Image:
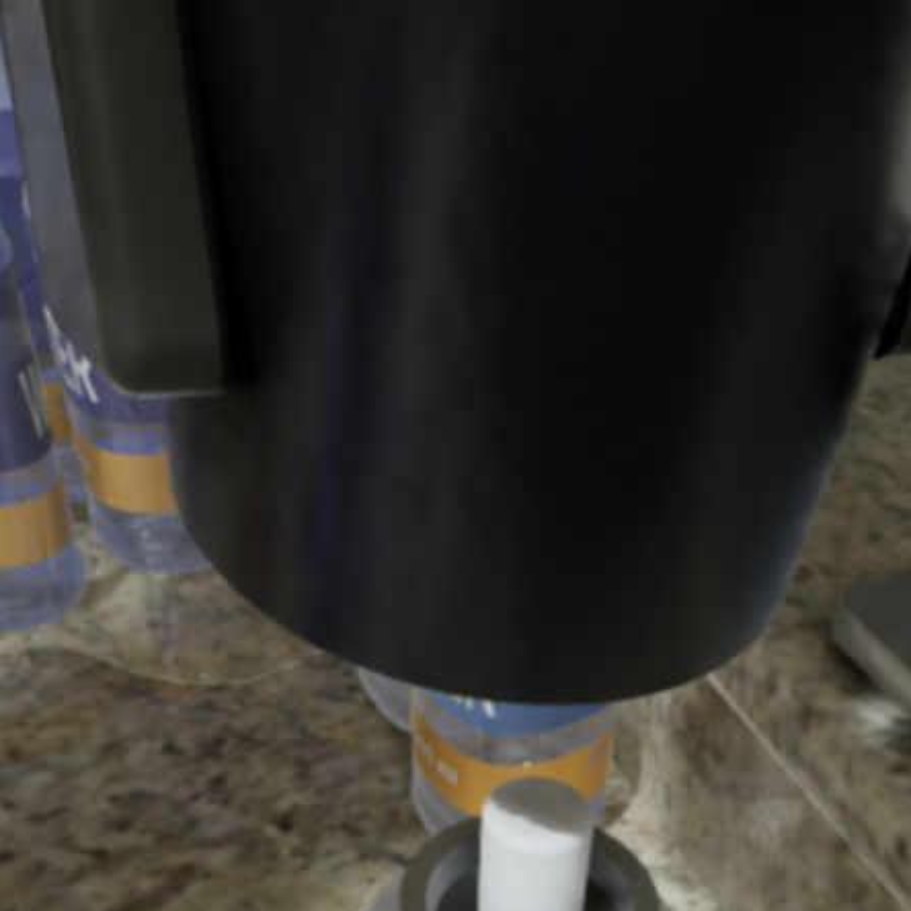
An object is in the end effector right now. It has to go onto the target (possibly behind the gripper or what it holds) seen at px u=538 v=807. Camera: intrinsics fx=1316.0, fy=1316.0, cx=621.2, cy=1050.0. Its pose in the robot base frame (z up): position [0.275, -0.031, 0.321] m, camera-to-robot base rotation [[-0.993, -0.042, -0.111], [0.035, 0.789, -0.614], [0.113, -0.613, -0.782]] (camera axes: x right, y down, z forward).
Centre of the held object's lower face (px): (494, 492)
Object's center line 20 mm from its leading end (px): (531, 240)
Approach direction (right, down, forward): [-0.11, 0.61, 0.78]
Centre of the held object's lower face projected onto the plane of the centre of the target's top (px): (481, 822)
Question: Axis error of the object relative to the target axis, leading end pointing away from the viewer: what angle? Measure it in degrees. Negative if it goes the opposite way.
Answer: 4
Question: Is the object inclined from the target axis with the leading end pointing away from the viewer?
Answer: Yes
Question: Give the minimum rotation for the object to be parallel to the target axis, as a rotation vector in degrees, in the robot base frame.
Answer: [4, 6, 0]
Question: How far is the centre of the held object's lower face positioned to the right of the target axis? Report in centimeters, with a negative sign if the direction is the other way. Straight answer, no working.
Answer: -0.60
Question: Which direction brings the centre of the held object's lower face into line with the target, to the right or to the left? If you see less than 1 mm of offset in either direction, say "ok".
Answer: Right
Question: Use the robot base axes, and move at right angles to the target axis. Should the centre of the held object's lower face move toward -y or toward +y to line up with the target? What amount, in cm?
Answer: 0.29 cm -y
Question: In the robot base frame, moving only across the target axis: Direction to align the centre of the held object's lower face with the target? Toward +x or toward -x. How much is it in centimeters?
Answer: 0.60 cm -x
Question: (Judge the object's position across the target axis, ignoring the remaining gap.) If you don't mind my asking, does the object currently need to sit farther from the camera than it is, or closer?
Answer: farther
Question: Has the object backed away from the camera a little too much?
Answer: No
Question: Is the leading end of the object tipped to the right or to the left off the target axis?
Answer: Left
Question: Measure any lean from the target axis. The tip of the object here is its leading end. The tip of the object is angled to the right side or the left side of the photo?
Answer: It is angled to the left side.
